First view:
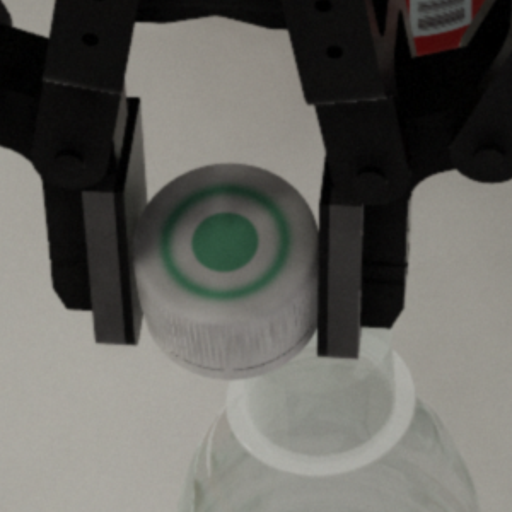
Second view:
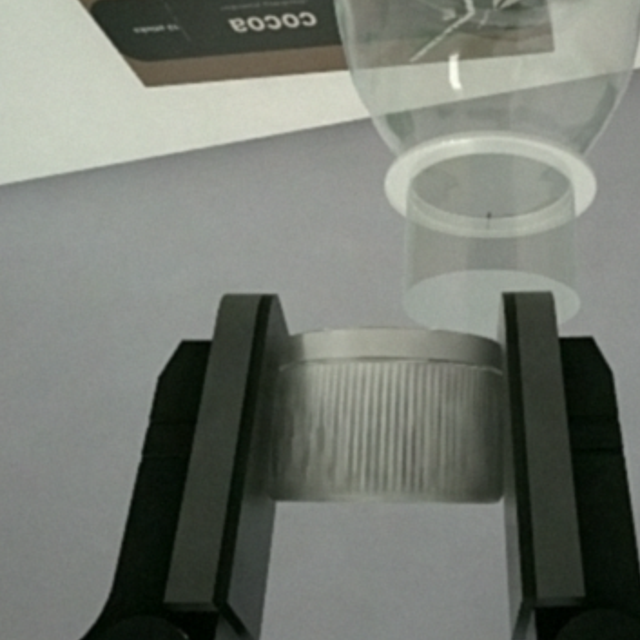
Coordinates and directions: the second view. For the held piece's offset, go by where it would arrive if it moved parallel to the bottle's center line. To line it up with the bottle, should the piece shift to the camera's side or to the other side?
the other side

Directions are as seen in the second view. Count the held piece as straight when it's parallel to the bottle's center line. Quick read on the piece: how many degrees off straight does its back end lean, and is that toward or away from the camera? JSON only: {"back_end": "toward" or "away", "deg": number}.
{"back_end": "away", "deg": 10}

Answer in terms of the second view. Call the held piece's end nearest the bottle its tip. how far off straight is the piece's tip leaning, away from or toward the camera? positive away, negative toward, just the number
-10°

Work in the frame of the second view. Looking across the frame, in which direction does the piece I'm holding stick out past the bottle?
To the left.

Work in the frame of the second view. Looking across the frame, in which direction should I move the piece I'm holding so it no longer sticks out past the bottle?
To the right.

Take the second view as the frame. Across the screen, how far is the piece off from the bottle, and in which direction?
14 mm to the left
